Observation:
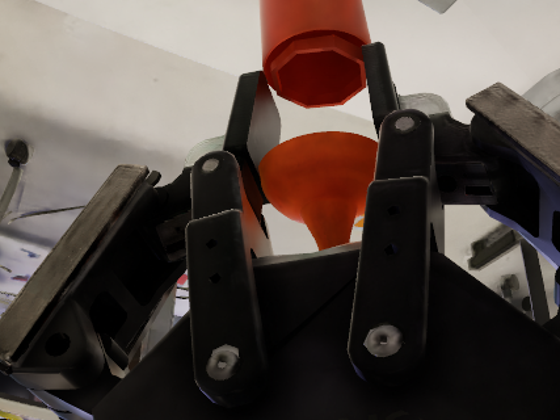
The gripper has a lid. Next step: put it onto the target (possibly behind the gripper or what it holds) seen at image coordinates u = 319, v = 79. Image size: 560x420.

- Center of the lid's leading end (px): (324, 169)
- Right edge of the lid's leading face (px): (390, 164)
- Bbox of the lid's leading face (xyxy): [257, 129, 390, 202]
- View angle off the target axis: 51 deg
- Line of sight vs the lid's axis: 56 deg
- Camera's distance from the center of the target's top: 17.4 cm
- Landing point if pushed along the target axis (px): (320, 81)
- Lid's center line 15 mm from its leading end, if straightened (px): (326, 219)

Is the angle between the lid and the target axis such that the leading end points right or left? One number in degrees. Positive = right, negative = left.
-1

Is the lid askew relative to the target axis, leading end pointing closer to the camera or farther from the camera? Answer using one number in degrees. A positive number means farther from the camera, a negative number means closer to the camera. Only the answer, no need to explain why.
3
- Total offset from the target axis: 0.8 mm
